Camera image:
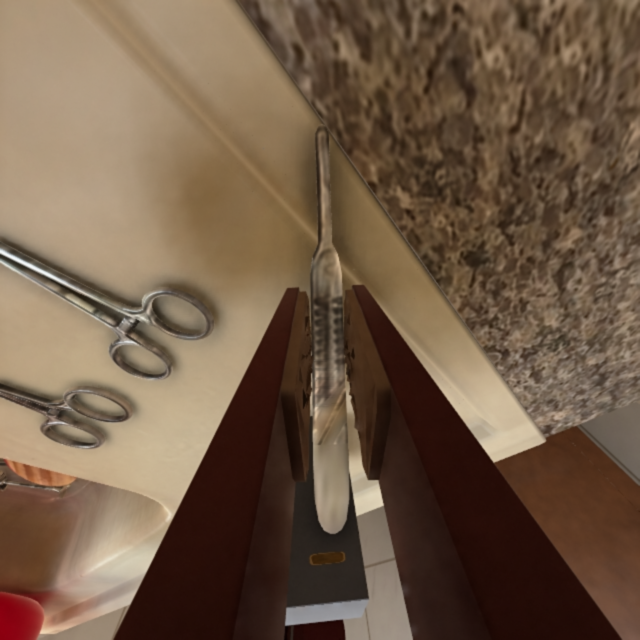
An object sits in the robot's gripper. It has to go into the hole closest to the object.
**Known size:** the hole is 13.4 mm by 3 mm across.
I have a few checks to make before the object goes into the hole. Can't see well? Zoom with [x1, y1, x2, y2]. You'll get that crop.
[250, 400, 440, 590]
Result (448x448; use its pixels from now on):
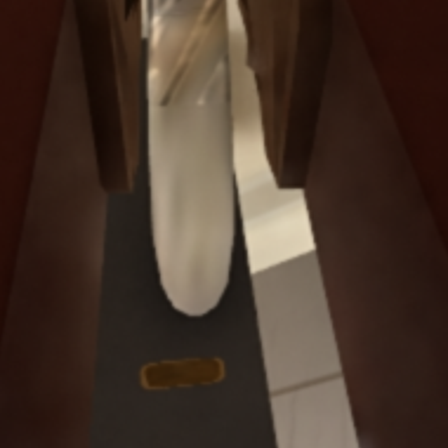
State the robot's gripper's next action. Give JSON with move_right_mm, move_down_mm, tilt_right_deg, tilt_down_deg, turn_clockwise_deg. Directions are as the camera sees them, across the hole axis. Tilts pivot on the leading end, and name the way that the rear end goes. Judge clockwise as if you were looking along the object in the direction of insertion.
{"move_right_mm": -2.7, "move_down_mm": 3.5, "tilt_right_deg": -1, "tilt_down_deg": 21, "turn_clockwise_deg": -1}
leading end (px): [195, 311]
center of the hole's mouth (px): [182, 372]
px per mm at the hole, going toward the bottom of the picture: 8.0
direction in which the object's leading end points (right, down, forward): [0.03, 0.97, 0.22]
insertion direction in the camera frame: [0.05, 0.83, 0.56]
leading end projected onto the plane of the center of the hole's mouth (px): [196, 345]
